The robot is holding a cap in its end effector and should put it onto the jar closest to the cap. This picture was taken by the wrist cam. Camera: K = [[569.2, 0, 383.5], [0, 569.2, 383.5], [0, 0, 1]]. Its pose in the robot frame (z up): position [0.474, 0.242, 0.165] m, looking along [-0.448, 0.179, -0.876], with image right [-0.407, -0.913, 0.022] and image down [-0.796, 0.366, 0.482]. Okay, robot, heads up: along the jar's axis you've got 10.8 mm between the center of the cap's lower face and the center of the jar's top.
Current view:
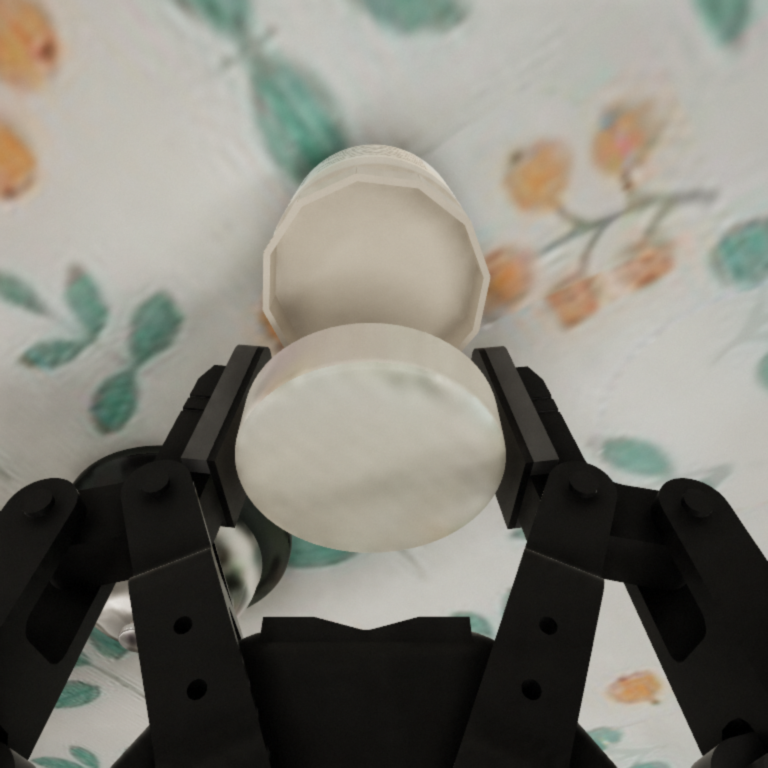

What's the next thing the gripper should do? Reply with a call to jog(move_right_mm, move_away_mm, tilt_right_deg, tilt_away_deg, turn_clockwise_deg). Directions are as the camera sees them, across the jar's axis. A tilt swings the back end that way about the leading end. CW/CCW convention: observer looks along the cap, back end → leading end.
jog(1.2, -27.4, 1, -9, 0)

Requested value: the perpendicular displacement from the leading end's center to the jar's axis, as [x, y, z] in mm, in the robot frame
[24.5, -12.2, 0.0]

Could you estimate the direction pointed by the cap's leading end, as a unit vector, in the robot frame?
[0.13, -0.07, -0.99]

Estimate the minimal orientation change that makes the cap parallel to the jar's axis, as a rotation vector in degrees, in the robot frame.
[4, 8, 0]

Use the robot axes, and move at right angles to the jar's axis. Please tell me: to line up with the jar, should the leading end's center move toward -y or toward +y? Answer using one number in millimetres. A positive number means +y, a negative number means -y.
-12
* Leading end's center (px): [371, 429]
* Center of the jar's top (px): [375, 293]
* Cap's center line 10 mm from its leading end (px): [370, 462]
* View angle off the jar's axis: 20°
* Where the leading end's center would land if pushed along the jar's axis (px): [371, 404]
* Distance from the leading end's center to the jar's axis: 27 mm
